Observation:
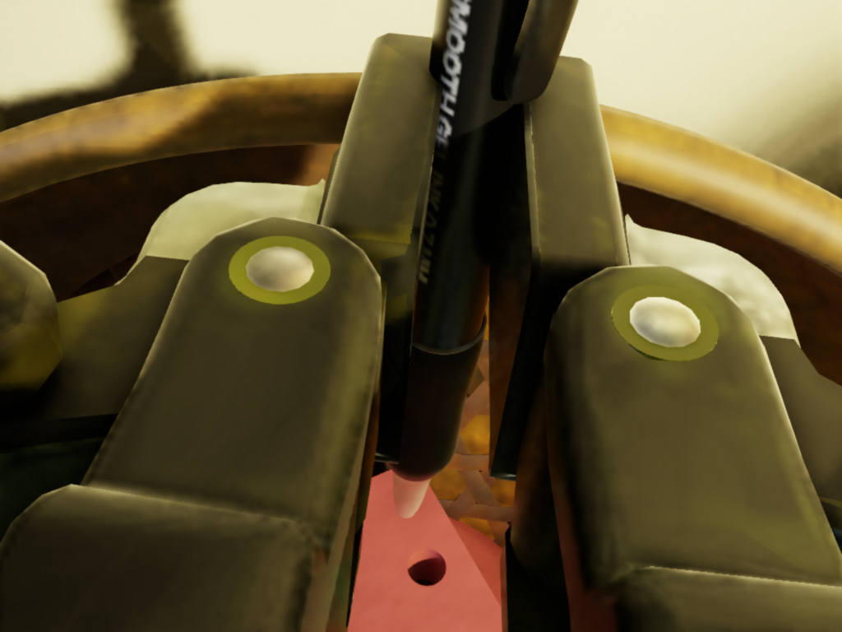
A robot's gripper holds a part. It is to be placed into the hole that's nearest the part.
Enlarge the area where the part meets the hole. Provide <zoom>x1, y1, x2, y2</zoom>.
<zoom>290, 382, 540, 632</zoom>
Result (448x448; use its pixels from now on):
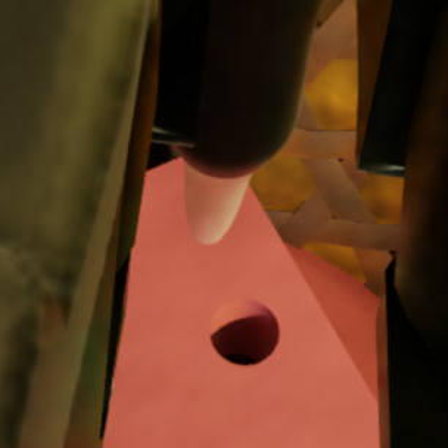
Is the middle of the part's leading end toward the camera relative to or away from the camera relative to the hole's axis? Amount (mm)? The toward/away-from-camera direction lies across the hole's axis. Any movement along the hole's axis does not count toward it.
0.0 mm
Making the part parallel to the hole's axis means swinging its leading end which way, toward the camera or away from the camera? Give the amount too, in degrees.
0°
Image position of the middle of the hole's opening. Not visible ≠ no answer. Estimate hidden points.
(244, 331)
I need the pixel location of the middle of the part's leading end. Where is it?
(207, 230)
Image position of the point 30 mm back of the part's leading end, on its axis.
(239, 45)
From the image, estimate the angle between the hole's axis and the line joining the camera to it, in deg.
24°
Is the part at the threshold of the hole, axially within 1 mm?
No
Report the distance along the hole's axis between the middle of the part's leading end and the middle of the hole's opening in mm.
19.7 mm
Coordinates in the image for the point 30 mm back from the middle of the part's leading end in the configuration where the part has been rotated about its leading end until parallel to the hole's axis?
(226, 43)
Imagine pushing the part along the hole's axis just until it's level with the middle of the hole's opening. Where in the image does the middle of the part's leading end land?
(197, 324)
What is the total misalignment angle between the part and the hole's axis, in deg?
2°
